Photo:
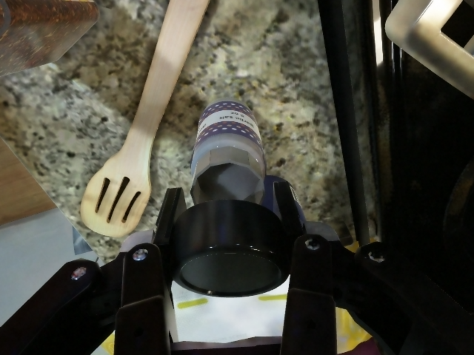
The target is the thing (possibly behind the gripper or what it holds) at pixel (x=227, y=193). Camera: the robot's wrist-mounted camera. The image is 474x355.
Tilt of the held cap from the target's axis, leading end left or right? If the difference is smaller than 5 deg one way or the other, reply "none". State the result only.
none
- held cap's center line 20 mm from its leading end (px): (229, 275)
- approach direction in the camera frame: [-0.03, -0.51, 0.86]
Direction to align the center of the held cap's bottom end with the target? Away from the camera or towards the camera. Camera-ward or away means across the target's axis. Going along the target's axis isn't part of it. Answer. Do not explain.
away
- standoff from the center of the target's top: 30.7 mm
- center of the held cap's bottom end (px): (228, 229)
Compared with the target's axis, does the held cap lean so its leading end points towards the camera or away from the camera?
towards
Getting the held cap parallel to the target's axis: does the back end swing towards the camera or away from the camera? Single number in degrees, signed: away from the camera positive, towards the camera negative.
-17
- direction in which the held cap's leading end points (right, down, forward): [-0.05, -0.73, 0.68]
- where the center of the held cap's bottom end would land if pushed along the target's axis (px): (228, 190)
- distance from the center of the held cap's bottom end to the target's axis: 2.3 mm
